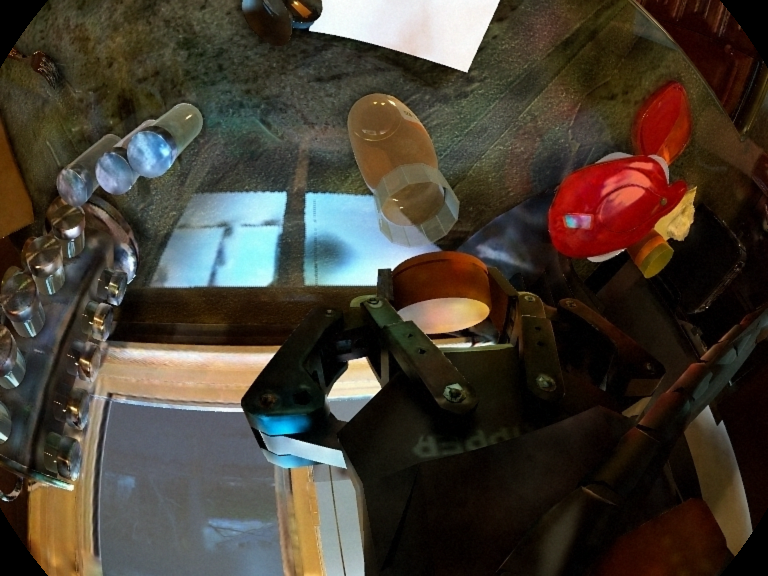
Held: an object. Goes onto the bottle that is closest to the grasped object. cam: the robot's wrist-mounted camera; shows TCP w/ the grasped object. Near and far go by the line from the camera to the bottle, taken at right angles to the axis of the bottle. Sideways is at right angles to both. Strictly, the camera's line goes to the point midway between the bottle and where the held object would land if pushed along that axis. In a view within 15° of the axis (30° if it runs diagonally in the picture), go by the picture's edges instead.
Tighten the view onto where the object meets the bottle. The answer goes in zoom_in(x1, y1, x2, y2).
zoom_in(300, 120, 520, 340)
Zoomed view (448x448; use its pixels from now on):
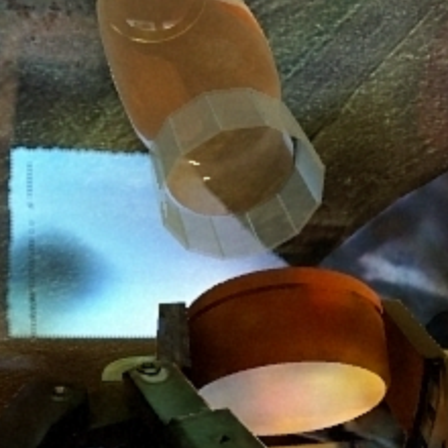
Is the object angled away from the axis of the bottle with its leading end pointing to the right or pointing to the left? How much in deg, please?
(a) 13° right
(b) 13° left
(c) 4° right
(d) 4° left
a
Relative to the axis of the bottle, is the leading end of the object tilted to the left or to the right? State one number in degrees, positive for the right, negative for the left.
13
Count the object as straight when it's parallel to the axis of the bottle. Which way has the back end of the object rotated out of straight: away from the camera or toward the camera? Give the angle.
Away from the camera, 8°
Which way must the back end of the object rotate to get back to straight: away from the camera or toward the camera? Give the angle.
Toward the camera, 8°
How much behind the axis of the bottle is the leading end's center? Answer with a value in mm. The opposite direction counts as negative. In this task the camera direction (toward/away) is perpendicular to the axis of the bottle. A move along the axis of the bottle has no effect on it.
20.0
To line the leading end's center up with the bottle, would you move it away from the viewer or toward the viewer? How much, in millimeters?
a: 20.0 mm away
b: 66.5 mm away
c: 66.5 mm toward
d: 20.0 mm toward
d
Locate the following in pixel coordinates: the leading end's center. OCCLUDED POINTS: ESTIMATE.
[281, 321]
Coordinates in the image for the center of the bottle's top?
[244, 195]
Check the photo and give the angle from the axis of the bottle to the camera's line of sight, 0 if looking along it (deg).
39°
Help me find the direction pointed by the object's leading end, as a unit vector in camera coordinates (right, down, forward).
[-0.01, -0.88, 0.47]
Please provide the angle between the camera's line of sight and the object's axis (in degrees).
61°
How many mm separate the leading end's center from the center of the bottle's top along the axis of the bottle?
29.9 mm
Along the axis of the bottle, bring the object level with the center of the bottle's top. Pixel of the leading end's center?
[252, 248]
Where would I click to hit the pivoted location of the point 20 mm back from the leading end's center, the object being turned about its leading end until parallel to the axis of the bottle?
[303, 380]
